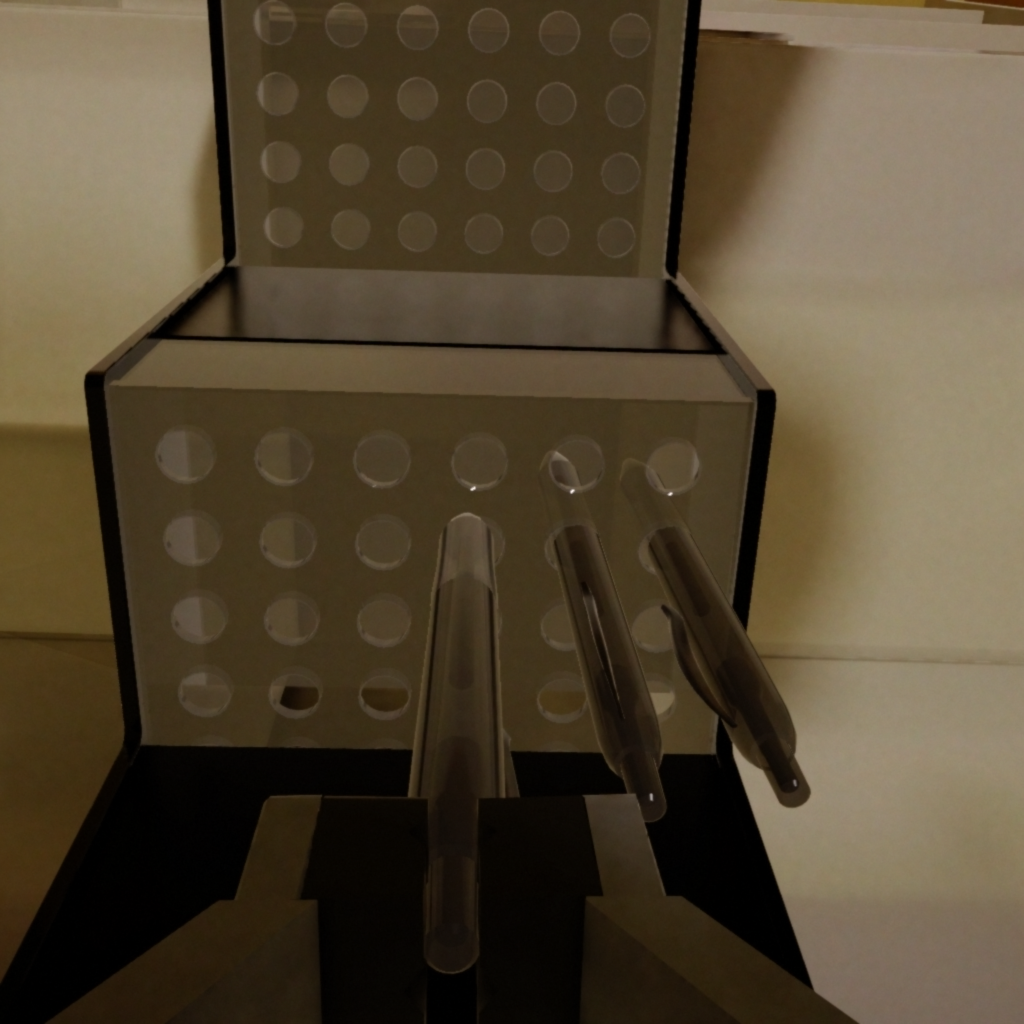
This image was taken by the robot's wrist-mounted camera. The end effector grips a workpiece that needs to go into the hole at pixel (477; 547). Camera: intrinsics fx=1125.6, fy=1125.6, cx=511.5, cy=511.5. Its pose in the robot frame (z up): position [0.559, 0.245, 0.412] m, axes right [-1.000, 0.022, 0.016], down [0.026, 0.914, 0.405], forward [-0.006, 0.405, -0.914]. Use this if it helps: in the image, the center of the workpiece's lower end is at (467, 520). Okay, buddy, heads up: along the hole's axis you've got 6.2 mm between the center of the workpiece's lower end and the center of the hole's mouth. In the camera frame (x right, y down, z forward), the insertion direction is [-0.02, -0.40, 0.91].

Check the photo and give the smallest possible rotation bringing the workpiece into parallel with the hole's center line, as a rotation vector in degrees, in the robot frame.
[-9, 1, 0]

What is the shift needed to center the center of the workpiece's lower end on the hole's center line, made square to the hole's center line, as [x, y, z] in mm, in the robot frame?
[-1.7, 9.3, 0.0]

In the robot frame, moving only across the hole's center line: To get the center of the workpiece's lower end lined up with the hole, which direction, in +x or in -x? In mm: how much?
-x, 2 mm

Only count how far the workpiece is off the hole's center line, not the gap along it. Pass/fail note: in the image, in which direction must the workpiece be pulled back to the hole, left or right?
Right

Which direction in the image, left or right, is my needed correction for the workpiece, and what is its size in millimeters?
Right, 2 mm

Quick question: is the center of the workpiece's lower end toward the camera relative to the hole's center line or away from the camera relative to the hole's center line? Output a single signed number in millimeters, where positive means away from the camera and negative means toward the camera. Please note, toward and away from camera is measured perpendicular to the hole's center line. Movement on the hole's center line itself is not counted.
-9

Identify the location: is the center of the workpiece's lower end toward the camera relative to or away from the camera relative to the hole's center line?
Toward

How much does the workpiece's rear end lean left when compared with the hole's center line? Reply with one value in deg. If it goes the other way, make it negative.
0

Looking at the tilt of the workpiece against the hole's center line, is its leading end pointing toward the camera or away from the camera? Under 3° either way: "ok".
Away

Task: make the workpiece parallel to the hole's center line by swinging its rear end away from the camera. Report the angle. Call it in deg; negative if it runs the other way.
+9

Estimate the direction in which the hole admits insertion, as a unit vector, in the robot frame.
[0.00, 0.00, -1.00]
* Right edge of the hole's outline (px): (503, 548)
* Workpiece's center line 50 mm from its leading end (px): (464, 598)
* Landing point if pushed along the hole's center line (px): (468, 508)
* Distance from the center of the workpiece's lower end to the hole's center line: 9 mm
